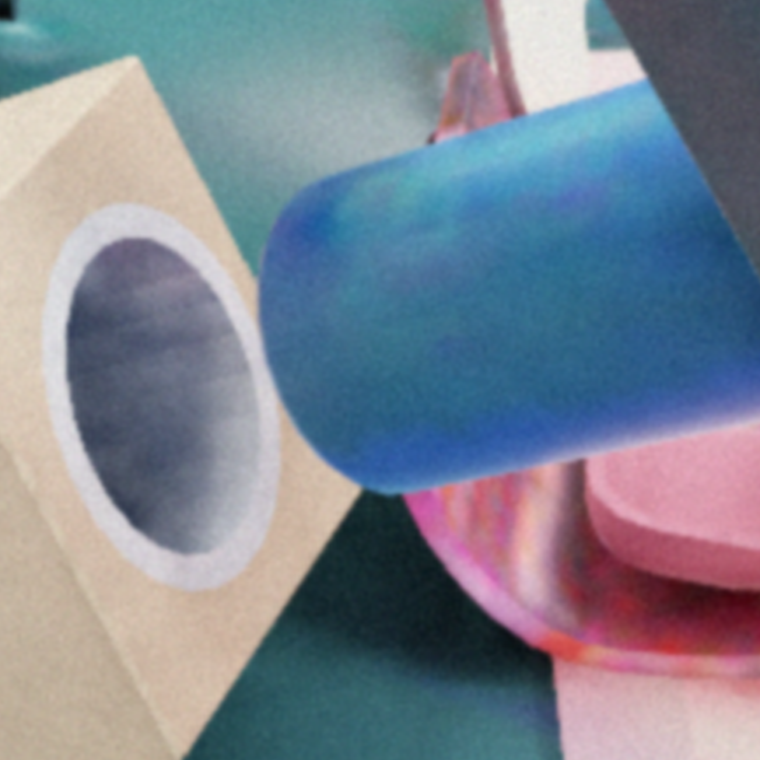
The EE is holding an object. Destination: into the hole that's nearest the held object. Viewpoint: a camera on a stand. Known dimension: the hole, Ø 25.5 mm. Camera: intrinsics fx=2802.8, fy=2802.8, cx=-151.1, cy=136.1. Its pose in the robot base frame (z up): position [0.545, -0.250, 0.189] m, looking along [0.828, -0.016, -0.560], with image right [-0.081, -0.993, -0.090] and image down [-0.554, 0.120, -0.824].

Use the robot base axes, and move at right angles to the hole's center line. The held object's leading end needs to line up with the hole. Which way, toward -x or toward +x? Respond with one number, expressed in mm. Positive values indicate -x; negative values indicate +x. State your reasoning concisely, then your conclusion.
Move toward the bottom of the picture ≈ 0.7 mm, along [-0.65, -0.12, -0.75]
Move further from the camera ≈ -2.4 mm, along [0.62, -0.65, -0.43]
x: 0.7 × -0.65 + -2.4 × 0.62 = -1.9 mm
Answer: 1.9
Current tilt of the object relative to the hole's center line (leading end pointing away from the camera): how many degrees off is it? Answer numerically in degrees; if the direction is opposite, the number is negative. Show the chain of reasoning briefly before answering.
If it were straight, the object would be seen about 59° from end-on
It's seen about 54° from end-on
Its rear end leans 59 - 54 = 5° nearer to the camera, so its leading end points further from the camera
Answer: 5
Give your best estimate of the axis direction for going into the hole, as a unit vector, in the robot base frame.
[0.44, 0.75, -0.50]
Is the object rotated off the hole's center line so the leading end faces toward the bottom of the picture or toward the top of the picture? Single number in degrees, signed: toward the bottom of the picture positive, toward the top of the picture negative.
0
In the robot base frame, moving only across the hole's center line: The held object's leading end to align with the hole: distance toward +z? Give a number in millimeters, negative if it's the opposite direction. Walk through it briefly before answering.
Move toward the bottom of the picture ≈ 0.7 mm, along [-0.65, -0.12, -0.75]
Move further from the camera ≈ -2.4 mm, along [0.62, -0.65, -0.43]
z: 0.7 × -0.75 + -2.4 × -0.43 = 0.5 mm
Answer: 0.5
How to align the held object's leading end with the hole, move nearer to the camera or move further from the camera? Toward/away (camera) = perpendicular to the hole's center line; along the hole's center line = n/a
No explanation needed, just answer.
Nearer
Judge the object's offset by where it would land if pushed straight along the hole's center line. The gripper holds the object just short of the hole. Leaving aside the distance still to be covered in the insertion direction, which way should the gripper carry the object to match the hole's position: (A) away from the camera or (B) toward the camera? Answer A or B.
B
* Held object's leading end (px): (346, 339)
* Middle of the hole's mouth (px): (166, 394)
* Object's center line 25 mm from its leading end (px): (629, 267)
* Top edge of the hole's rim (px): (125, 237)
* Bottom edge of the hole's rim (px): (208, 553)
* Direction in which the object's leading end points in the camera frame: [-0.67, 0.25, 0.69]
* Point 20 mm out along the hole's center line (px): (381, 340)
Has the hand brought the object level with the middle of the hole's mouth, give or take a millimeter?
No
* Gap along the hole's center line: 15.6 mm
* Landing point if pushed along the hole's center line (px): (180, 381)
